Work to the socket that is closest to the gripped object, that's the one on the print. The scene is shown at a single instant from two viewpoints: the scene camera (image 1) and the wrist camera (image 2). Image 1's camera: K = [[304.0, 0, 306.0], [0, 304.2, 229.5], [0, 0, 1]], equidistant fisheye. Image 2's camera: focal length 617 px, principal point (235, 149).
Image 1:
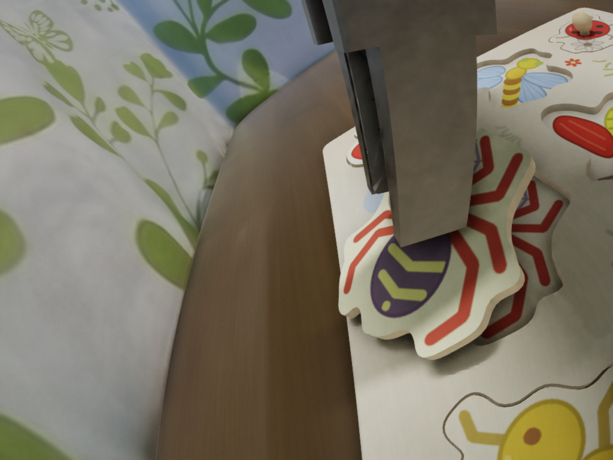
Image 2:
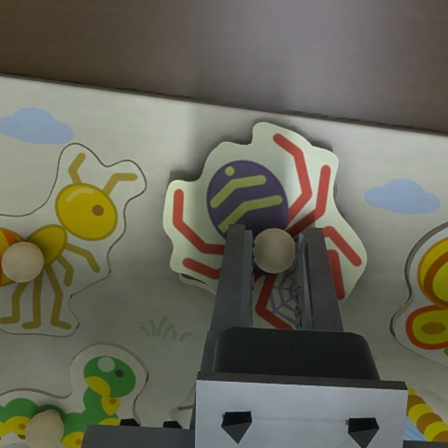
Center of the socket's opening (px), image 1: (473, 236)
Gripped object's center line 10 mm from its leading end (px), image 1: (407, 216)
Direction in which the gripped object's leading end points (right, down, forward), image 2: [0.01, 0.01, 1.00]
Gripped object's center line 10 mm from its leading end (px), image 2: (268, 236)
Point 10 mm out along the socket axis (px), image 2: (269, 264)
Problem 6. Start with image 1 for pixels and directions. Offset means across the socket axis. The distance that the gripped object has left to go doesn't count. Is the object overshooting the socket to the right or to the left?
left
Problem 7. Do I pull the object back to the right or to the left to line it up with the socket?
right
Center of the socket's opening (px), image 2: (268, 250)
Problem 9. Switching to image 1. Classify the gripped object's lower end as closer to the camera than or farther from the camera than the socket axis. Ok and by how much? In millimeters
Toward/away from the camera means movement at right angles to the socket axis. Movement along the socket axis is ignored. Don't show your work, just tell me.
3.4 mm closer
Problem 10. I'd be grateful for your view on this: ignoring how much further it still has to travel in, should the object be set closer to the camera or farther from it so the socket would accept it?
farther
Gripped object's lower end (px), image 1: (429, 234)
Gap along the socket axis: 12.2 mm
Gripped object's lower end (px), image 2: (267, 232)
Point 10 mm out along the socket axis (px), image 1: (465, 213)
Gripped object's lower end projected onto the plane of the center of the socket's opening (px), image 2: (266, 217)
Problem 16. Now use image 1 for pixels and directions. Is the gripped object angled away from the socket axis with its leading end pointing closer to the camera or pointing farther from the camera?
Farther
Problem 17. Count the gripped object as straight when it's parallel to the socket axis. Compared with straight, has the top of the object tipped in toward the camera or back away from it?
It has tipped 3 degrees in toward the camera.
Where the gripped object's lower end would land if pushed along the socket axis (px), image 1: (442, 260)
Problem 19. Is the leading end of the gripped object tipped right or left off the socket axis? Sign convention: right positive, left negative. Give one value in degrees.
15
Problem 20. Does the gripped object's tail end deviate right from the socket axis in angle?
No
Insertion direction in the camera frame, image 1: [0.58, 0.61, 0.53]
